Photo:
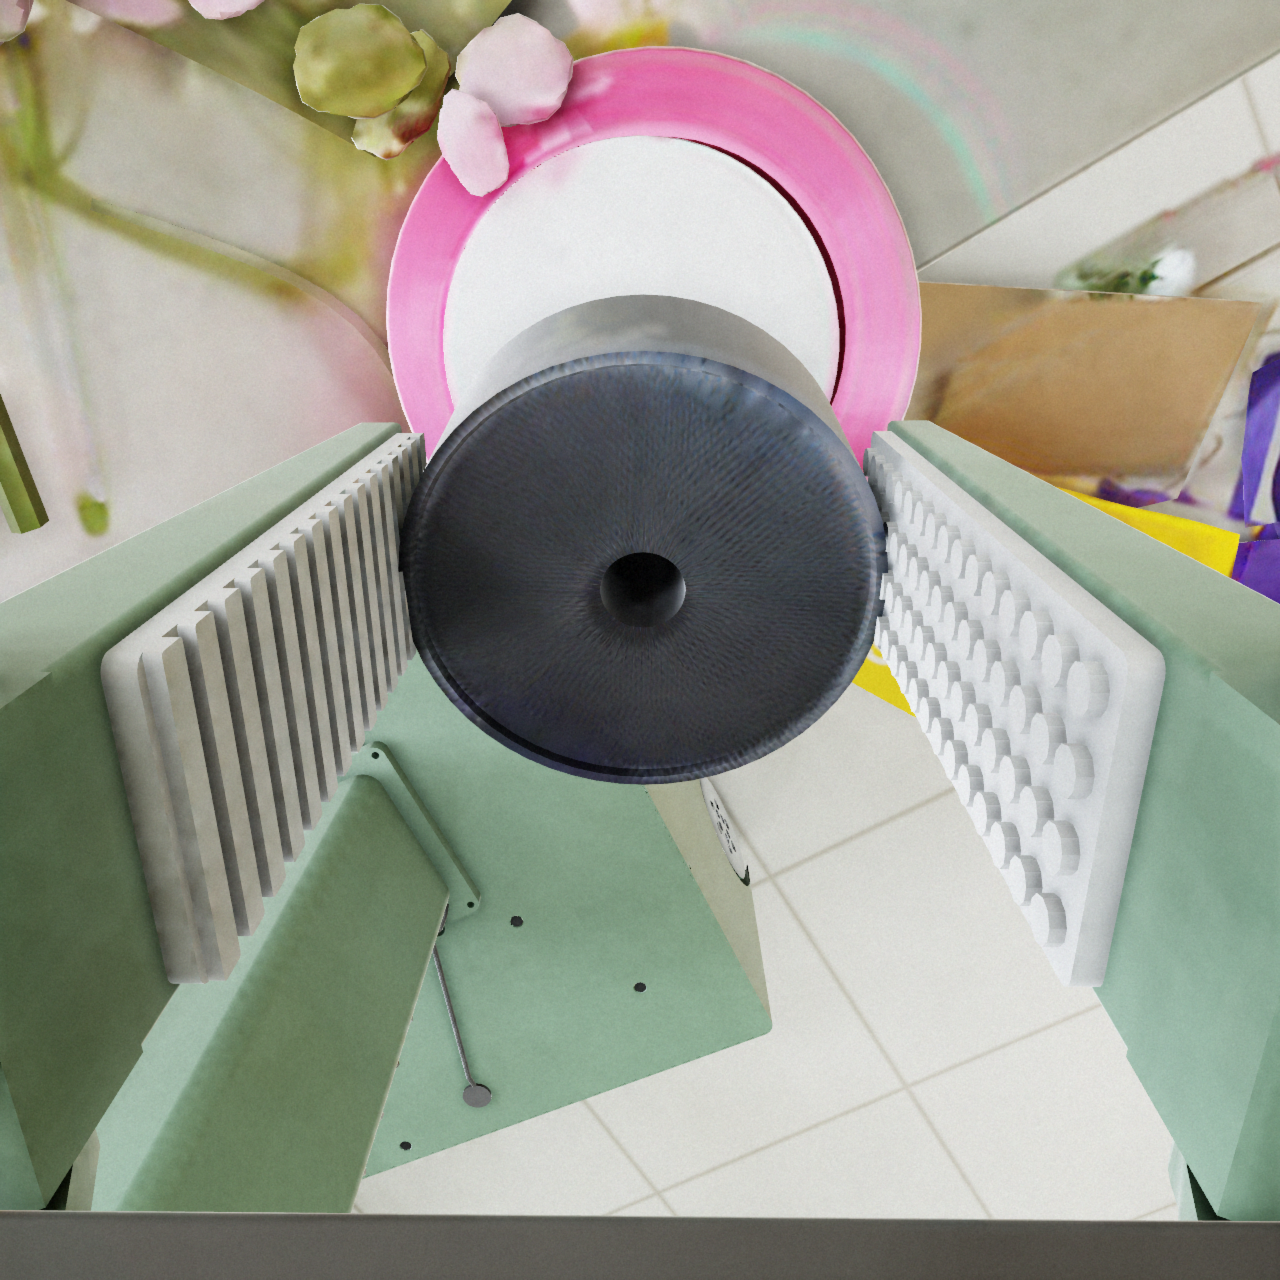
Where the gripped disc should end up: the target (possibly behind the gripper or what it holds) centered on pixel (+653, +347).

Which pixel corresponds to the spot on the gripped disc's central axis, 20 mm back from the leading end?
(642, 581)
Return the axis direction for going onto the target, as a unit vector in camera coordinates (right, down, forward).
[0.01, -0.37, 0.93]
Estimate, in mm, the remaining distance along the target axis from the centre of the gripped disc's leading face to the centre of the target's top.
Can't tell exactly from nearly end-on: roughly 28 to 44 mm. A look from the side would settle it.
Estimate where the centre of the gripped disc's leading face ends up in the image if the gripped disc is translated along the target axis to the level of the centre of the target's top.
(644, 454)
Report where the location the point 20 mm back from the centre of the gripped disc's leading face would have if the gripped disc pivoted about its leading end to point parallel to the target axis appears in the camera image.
(643, 552)
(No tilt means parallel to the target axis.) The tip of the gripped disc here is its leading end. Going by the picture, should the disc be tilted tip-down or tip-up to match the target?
tip-down
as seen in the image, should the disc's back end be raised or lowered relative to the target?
it should be raised.
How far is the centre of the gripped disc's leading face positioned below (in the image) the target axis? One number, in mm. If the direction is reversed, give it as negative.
15.9
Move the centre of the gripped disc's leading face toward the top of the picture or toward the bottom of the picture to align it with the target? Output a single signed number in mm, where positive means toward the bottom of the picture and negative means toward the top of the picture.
-15.9
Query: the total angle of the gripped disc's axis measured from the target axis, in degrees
9.7°
